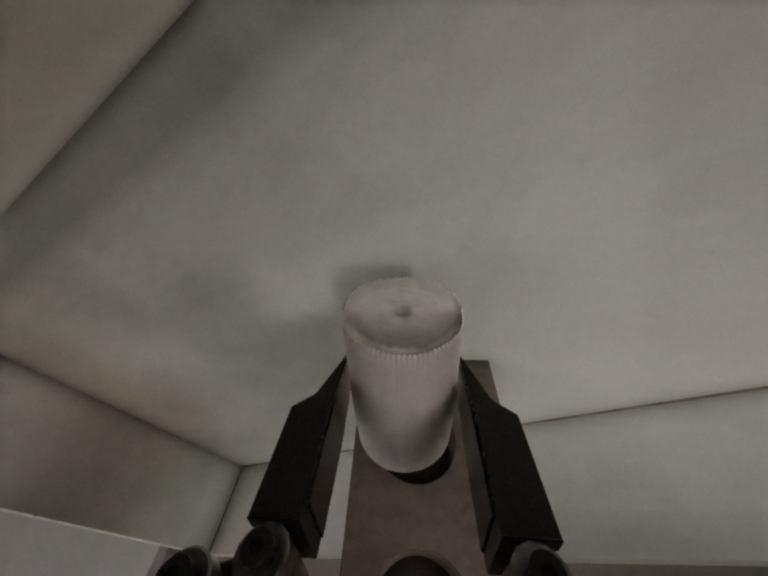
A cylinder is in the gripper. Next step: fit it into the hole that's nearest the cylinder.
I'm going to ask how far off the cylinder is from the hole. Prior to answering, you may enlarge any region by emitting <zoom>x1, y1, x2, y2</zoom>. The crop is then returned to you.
<zoom>230, 210, 560, 540</zoom>
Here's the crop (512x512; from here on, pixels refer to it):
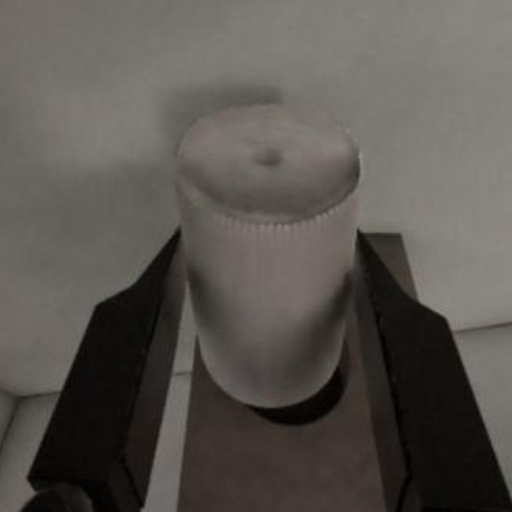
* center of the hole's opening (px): (287,352)
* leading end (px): (269,334)
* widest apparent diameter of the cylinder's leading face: 140 px
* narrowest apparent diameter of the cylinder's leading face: 135 px
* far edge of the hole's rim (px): (289,293)
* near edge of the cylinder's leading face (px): (264,410)
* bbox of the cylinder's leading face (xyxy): [201, 274, 339, 410]
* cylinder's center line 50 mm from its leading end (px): (266,200)
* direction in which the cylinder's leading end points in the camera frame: [0.05, 0.82, 0.57]
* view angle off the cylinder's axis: 30°
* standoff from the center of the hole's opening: 25.8 mm
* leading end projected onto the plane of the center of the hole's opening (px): (268,370)
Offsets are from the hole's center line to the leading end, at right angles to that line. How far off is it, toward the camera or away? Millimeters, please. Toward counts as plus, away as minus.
+6.0 mm
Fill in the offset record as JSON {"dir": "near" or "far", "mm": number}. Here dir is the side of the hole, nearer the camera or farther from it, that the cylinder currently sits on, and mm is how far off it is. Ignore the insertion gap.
{"dir": "near", "mm": 6.0}
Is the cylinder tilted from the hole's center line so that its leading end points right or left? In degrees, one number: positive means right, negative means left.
1
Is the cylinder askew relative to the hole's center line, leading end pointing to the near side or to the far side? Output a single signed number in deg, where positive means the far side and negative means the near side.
-6
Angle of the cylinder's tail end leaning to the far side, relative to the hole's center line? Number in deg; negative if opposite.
6
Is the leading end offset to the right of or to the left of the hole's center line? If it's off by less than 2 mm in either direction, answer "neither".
left
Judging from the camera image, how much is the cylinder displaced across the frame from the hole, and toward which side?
5.6 mm toward the left
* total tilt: 7°
